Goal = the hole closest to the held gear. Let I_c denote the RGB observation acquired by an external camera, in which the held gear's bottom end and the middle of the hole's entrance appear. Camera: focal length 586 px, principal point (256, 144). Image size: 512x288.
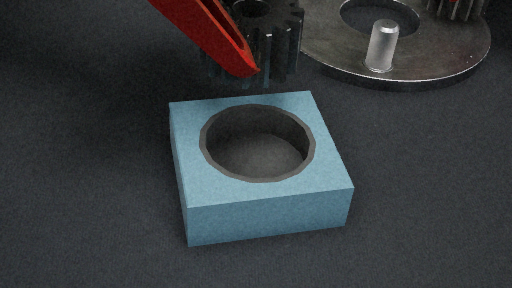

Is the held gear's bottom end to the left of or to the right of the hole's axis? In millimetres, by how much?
6 mm left
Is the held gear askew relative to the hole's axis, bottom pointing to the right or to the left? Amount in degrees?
1° right
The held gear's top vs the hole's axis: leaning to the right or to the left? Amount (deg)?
1° left
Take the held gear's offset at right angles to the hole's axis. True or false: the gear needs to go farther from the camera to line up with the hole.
False
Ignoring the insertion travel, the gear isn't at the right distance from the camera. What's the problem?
It's too far from the camera.
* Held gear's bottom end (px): (249, 60)
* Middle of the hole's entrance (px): (257, 140)
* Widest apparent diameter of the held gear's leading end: 98 px
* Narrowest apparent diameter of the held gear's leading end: 55 px
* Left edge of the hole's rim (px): (205, 136)
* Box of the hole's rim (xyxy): [205, 107, 309, 178]
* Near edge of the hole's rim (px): (255, 178)
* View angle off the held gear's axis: 56°
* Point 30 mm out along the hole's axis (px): (262, 84)
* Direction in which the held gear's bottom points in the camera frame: [-0.05, 0.74, 0.67]
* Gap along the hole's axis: 25 mm
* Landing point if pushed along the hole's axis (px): (246, 106)
